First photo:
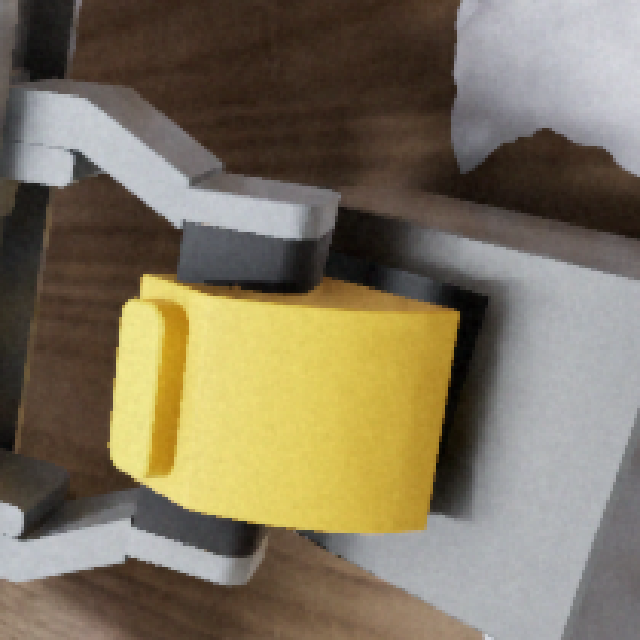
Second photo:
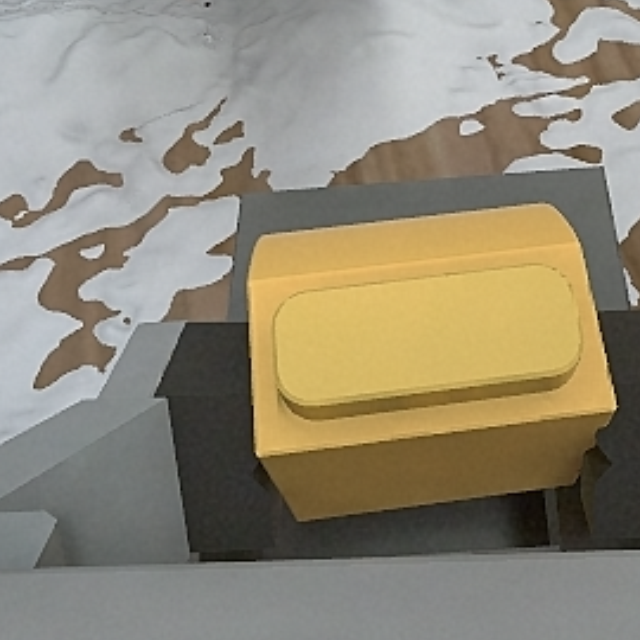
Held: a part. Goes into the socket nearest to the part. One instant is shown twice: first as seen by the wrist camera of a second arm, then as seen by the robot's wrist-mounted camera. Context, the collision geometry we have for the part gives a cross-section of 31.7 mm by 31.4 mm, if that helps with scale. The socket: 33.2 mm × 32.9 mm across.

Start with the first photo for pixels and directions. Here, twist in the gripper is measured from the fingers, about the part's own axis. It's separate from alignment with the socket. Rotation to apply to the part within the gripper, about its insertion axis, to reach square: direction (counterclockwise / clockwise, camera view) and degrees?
clockwise, 5.9°
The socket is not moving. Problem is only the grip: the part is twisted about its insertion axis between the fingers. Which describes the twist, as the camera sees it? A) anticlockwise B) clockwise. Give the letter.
A
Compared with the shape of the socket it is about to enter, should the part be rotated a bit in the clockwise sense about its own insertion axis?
Yes
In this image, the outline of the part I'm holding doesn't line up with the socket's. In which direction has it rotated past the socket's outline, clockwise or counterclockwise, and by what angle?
Counterclockwise, 5.1°.
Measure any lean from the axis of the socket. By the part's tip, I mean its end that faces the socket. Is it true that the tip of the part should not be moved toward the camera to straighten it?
Yes
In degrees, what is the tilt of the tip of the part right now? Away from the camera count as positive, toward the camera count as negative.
-12.0°
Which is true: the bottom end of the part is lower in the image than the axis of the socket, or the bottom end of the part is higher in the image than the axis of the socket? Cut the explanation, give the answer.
lower
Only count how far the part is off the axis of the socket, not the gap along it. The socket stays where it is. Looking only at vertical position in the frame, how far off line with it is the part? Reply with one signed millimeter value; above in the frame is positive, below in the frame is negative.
-3.4 mm
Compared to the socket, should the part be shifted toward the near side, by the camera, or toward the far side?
Toward the far side, 3.2 mm.
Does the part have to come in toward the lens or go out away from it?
out
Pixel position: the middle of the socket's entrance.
x=356, y=370
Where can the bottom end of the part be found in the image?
x=360, y=393
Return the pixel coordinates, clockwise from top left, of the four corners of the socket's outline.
x=294, y=239, x=489, y=296, x=425, y=514, x=247, y=431
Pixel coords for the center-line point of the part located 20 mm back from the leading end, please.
x=245, y=399
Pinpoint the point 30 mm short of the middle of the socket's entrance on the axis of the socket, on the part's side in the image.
x=217, y=379
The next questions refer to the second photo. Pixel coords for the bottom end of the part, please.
x=419, y=371
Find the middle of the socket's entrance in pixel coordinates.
x=407, y=420
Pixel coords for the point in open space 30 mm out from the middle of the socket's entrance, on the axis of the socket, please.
x=378, y=274
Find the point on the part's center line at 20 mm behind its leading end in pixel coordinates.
x=417, y=306
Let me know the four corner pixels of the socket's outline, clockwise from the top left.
x=280, y=316, x=531, y=298, x=561, y=545, x=261, y=564
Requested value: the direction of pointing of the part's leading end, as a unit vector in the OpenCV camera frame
[0.00, 0.46, 0.89]
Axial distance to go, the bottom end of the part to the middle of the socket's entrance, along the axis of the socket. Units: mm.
4.0 mm
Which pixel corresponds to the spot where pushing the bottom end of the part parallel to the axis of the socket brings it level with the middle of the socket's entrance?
x=422, y=388
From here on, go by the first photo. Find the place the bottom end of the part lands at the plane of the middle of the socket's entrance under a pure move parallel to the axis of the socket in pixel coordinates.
x=377, y=391
